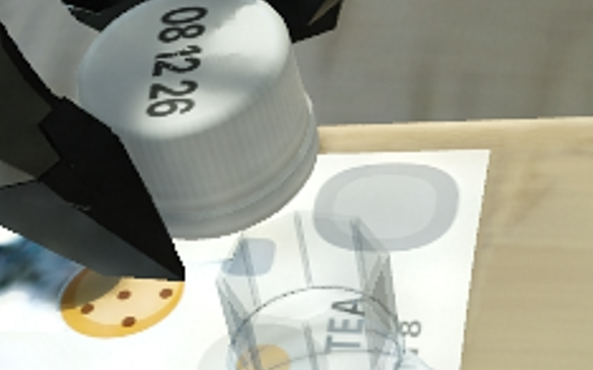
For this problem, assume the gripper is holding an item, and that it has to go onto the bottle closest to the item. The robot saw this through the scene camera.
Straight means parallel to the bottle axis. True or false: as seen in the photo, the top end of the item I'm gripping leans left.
True

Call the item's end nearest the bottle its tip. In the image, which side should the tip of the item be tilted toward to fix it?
Left

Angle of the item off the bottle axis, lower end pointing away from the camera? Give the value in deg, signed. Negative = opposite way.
+6

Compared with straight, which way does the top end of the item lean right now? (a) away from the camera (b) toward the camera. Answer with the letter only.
b

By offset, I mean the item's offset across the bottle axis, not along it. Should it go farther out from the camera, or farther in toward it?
Farther in toward the camera, 7 mm.

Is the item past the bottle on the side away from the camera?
Yes
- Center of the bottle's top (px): (300, 266)
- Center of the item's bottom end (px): (213, 162)
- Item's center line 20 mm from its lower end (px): (180, 59)
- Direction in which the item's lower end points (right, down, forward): [0.28, 0.57, 0.77]
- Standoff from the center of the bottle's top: 18 mm
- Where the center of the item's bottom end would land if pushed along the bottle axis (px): (234, 251)
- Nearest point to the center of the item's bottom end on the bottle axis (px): (283, 176)
